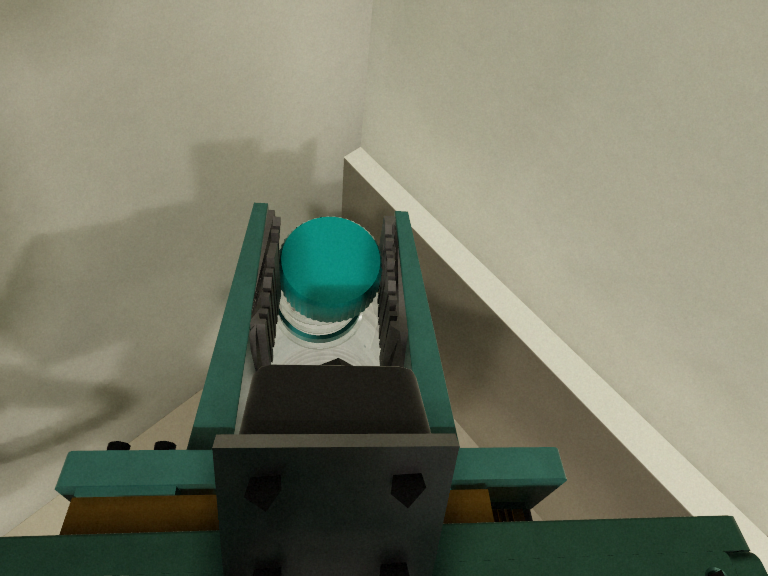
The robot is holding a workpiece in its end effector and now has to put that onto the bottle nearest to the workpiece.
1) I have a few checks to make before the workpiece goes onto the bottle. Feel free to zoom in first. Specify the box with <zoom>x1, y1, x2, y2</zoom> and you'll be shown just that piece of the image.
<zoom>260, 180, 470, 390</zoom>
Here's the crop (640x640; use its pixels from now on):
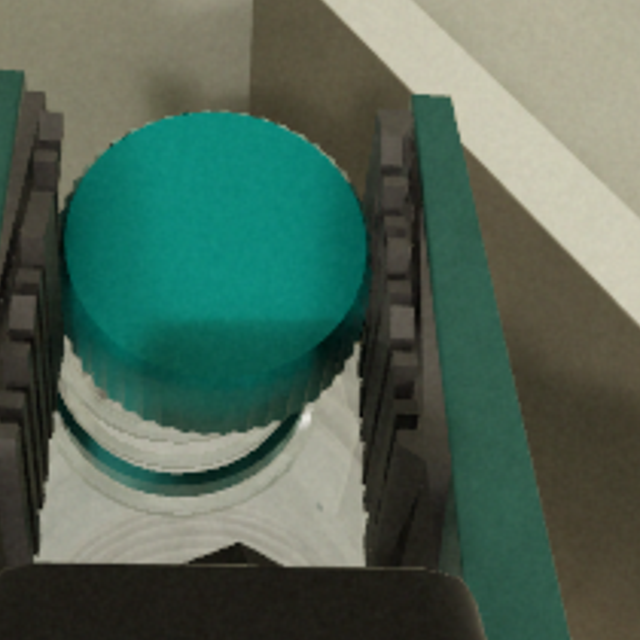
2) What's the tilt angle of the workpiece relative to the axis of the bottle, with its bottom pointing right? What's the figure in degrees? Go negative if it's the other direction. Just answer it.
-2
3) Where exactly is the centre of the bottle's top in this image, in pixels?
(180, 319)
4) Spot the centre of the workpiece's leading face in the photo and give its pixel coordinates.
(214, 292)
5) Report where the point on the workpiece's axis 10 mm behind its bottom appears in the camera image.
(217, 248)
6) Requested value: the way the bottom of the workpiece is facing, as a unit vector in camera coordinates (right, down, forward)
[-0.13, 0.41, 0.90]
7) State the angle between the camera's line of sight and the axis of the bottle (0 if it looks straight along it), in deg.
25°
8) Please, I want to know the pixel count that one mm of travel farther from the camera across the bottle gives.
8.3
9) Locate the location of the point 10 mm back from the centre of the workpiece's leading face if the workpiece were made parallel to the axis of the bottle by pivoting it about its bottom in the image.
(214, 247)
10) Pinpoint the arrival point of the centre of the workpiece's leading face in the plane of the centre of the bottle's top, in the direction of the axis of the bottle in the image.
(214, 319)
